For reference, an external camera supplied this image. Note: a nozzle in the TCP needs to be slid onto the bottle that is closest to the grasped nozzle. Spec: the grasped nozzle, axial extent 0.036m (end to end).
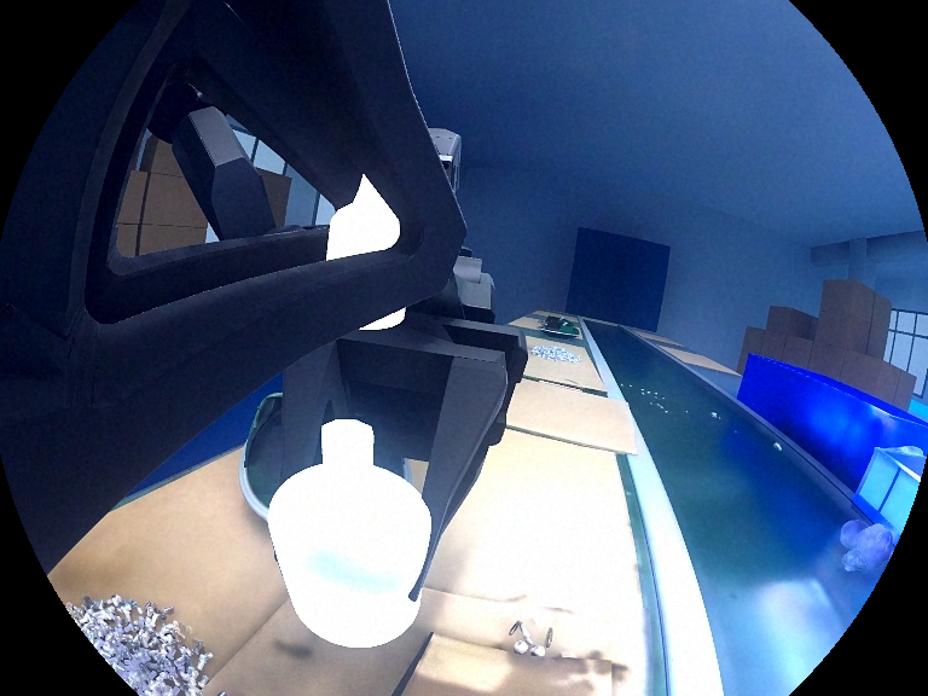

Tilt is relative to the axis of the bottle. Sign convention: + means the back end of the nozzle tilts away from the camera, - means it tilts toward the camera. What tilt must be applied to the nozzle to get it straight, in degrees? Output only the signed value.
+14
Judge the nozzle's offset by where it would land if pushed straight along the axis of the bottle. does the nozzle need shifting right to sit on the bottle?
no
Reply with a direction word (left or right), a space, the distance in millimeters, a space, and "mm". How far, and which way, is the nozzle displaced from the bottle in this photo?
right 2.1 mm
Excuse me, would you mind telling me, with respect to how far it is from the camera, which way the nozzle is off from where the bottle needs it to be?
Too near the camera
